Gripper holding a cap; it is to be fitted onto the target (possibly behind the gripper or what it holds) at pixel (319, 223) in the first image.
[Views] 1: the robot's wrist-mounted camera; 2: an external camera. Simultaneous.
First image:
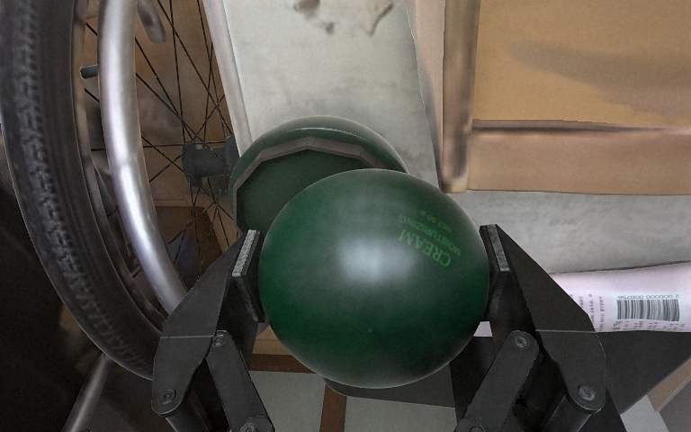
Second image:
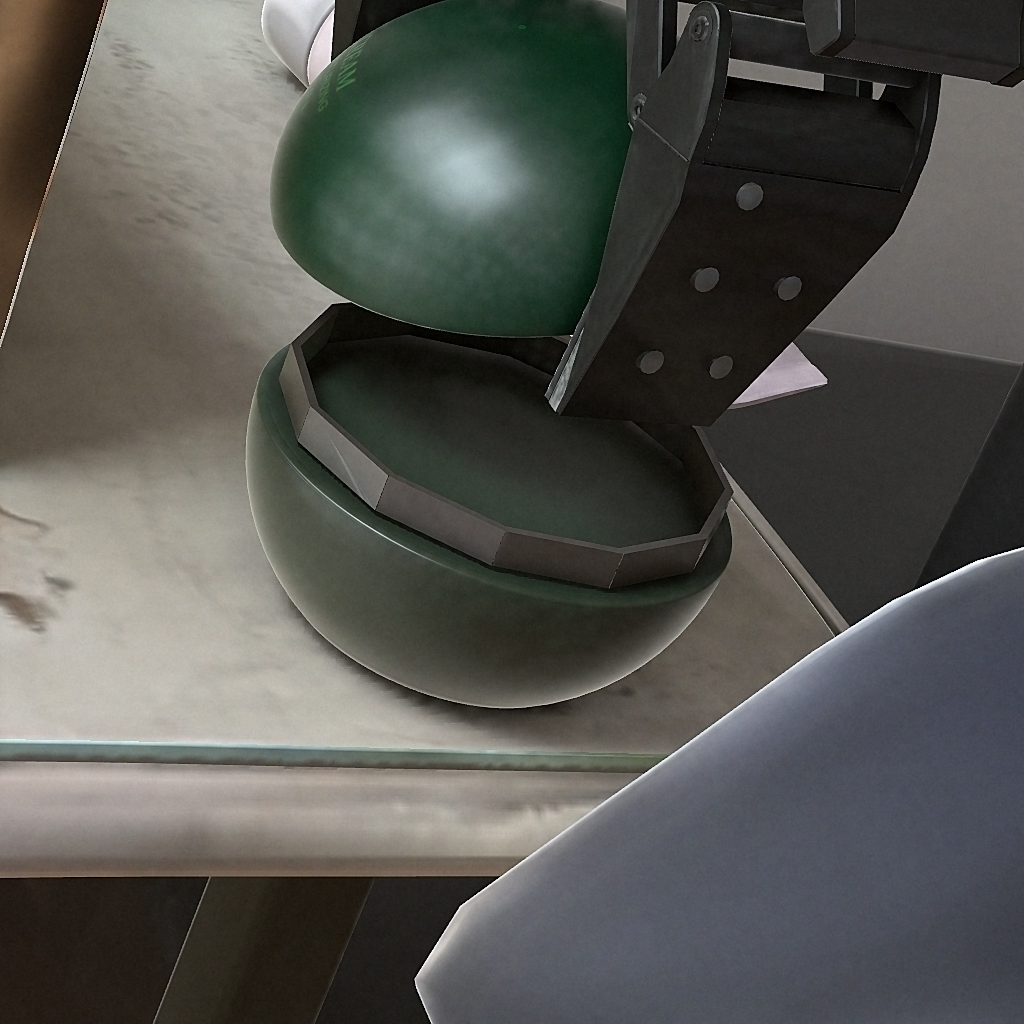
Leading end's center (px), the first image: [371, 278]
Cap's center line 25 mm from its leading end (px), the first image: [370, 320]
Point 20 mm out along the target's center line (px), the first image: [312, 261]
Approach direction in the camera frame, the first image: [0.08, -0.65, 0.76]
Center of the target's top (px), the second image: [514, 418]
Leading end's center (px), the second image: [521, 200]
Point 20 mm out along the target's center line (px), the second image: [560, 303]
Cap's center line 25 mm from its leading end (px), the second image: [522, 53]
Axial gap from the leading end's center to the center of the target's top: 25.8 mm
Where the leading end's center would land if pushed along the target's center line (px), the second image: [465, 345]
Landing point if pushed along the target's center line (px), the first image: [373, 227]
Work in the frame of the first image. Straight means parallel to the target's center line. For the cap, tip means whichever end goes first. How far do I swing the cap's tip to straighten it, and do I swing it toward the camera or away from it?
21°, toward the camera
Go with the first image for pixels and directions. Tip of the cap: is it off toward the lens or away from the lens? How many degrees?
Away from the lens, 21°
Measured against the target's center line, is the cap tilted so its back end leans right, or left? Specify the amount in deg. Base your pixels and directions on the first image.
Left, 2°
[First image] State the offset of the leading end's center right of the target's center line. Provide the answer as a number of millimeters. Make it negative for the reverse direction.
20.9
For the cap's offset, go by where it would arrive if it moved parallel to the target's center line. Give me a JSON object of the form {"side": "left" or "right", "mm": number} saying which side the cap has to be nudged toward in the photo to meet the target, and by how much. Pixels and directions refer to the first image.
{"side": "left", "mm": 20.9}
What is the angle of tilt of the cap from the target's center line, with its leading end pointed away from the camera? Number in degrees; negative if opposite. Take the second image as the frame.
12
